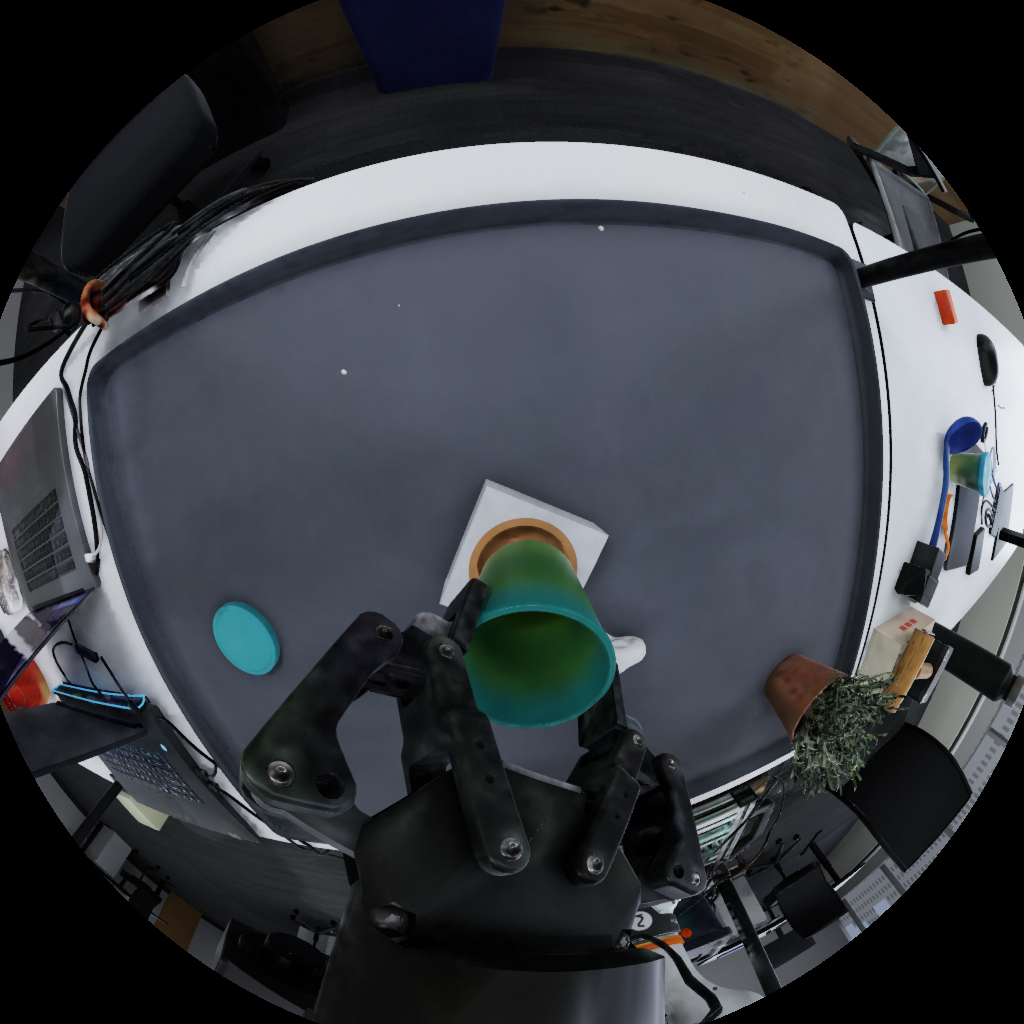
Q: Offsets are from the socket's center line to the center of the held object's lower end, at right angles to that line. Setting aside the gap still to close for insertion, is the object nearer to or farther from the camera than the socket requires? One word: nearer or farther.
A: nearer
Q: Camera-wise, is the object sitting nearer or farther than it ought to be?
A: nearer
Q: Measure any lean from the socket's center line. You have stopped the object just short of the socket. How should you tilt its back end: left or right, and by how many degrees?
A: Right, 7°
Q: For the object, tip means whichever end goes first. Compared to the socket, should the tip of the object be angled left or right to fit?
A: Left.
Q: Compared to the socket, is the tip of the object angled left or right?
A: Right.
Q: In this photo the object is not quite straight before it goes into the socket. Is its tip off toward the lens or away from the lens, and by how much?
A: Toward the lens, 5°
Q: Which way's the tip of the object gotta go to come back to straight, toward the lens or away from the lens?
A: Away
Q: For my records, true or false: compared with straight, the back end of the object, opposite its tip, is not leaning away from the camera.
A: False
